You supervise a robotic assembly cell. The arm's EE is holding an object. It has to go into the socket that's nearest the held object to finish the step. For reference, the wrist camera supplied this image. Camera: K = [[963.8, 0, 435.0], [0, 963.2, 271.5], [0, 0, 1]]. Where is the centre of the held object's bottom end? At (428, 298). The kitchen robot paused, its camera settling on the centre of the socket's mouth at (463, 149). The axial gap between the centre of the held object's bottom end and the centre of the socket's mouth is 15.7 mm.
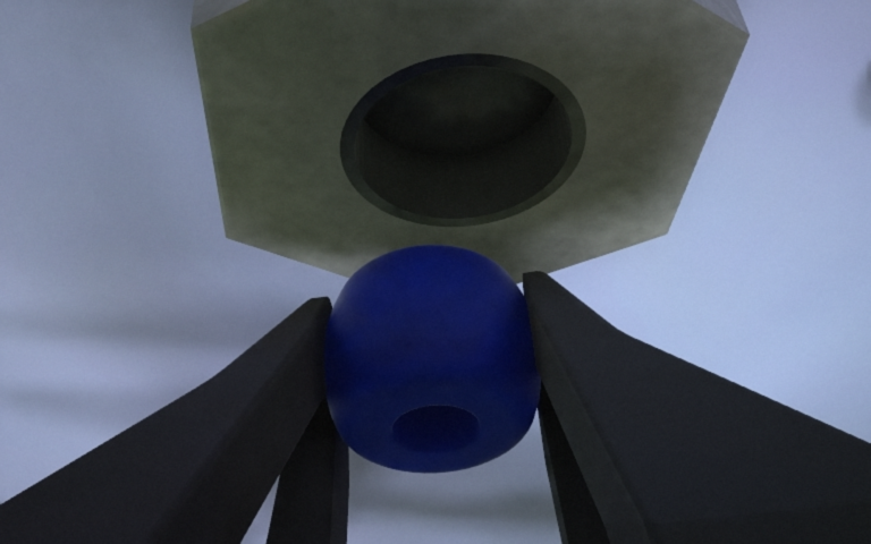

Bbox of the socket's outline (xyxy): [354, 65, 572, 218]
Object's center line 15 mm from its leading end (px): (433, 388)
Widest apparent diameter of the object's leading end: 179 px
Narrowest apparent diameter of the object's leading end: 113 px
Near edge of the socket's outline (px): (458, 66)
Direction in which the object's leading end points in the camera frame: [-0.05, -0.75, 0.65]
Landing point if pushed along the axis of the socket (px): (421, 211)
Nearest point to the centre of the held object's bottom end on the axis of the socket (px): (473, 238)
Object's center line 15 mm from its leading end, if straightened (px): (435, 393)
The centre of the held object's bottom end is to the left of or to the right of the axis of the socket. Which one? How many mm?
6.7 mm left
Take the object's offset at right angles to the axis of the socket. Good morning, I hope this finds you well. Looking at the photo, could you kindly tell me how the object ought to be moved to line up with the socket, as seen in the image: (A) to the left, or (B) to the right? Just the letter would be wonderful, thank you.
B
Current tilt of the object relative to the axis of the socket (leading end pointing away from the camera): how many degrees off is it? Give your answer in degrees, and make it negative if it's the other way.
5
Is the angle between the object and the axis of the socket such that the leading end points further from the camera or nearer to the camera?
Further
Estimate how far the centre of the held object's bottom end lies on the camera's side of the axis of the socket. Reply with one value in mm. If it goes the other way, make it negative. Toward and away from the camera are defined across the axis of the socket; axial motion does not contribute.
-12.5
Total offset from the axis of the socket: 14.2 mm
